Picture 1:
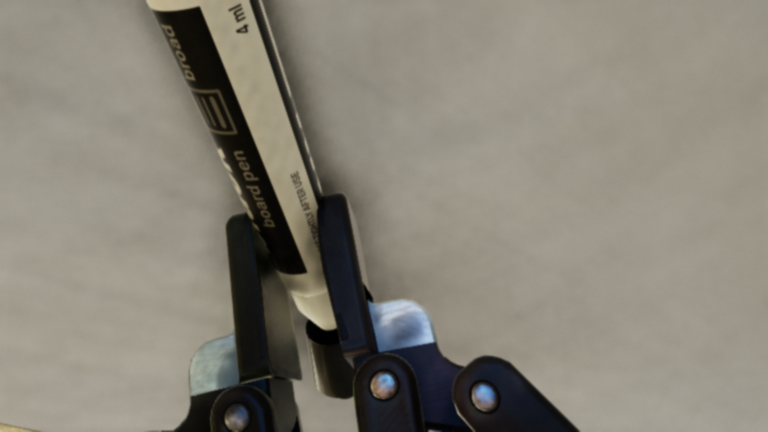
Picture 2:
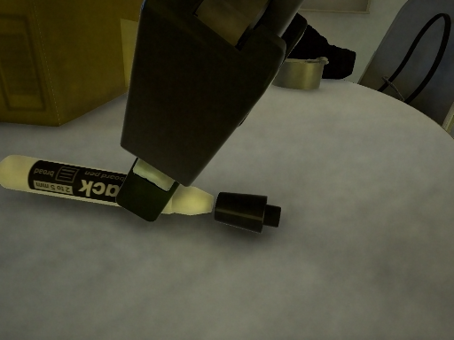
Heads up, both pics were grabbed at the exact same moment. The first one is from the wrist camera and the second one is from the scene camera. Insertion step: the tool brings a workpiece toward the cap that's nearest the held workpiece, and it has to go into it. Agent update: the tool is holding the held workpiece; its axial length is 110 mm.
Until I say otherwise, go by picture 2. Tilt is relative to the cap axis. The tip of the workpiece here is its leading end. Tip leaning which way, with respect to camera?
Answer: Away from the camera.
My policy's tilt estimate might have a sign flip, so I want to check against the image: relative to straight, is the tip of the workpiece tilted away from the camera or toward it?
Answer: The tip is tilted away from the camera.
